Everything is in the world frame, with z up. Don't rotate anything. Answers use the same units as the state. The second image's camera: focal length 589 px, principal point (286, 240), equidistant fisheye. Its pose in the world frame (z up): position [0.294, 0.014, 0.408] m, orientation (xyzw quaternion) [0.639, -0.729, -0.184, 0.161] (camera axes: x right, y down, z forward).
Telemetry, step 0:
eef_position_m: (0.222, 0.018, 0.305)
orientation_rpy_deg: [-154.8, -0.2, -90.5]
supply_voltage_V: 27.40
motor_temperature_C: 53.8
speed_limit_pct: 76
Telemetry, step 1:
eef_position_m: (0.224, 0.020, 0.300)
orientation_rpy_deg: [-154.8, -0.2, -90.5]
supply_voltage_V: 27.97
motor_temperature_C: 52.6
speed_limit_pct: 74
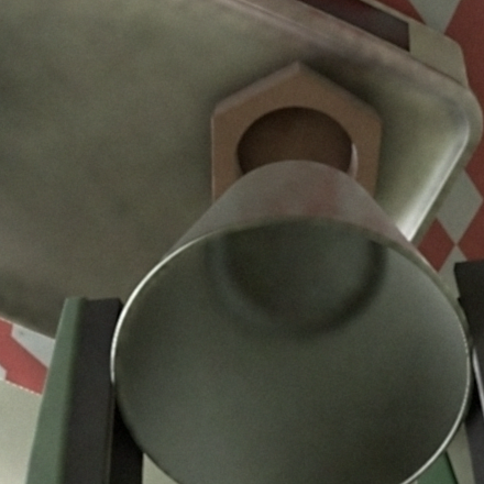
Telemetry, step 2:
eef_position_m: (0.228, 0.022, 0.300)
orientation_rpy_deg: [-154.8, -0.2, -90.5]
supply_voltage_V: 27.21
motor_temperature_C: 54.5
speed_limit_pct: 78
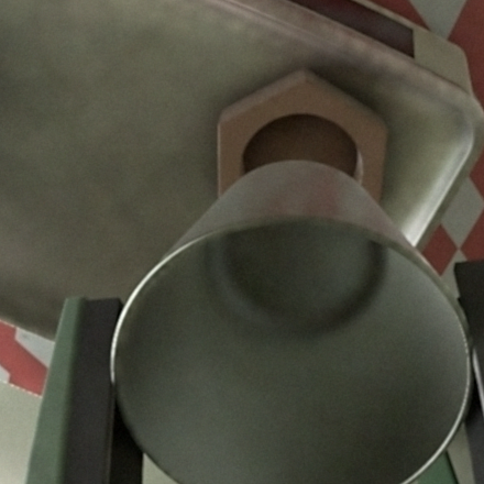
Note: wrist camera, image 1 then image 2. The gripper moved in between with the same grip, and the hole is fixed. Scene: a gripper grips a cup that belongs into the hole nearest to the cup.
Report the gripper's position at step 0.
(0.222, 0.018, 0.305)
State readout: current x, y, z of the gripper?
(0.228, 0.022, 0.300)
